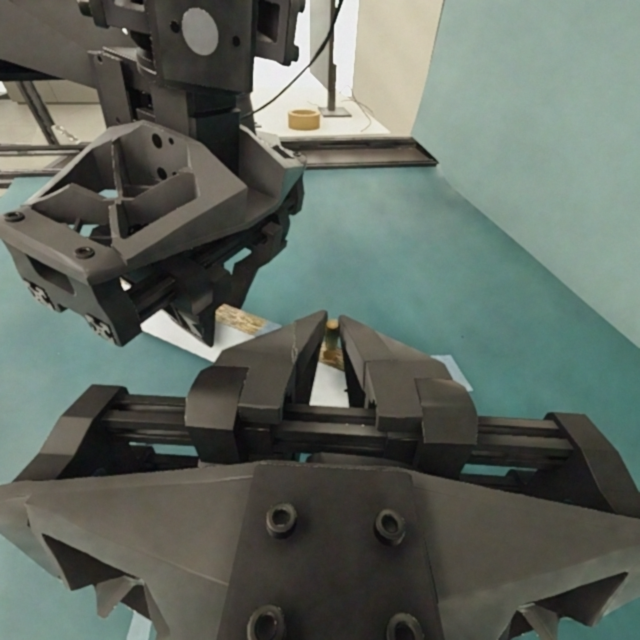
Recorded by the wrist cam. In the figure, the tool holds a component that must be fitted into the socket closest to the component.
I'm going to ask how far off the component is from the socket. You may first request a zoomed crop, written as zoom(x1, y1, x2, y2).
zoom(260, 290, 360, 390)
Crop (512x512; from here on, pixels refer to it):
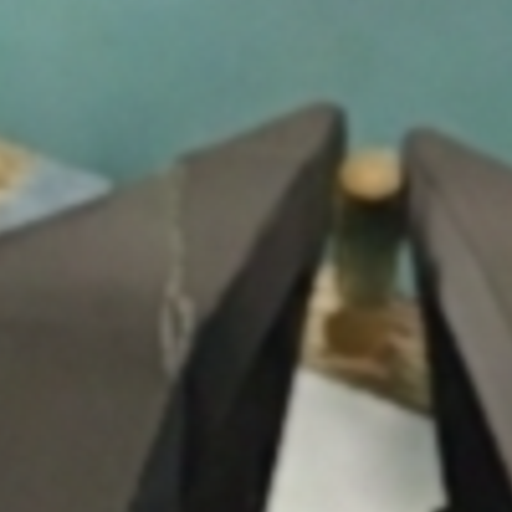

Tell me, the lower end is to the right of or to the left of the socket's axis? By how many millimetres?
right, 0.6 mm

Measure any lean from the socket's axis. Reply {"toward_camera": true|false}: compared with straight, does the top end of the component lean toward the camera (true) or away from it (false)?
{"toward_camera": true}

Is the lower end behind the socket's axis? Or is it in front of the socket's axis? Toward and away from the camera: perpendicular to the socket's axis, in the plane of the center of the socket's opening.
behind

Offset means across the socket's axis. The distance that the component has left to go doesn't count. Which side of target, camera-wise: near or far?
Far.

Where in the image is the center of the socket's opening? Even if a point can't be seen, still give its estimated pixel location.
(355, 332)

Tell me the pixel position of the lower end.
(363, 291)

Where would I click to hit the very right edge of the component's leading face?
(394, 294)

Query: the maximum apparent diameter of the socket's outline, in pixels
70 px

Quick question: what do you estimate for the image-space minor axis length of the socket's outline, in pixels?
54 px

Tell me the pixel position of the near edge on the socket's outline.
(353, 359)

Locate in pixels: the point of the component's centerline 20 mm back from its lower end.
(370, 197)

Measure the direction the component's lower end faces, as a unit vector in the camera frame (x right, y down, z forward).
[-0.01, 0.57, 0.82]

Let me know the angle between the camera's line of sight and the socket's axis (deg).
39.1 degrees

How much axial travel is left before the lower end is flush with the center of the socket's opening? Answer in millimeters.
3.4 mm

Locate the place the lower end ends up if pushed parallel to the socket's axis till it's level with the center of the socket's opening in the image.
(361, 310)

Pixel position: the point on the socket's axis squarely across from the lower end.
(356, 312)

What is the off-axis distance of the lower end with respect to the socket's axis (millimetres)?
3.3 mm
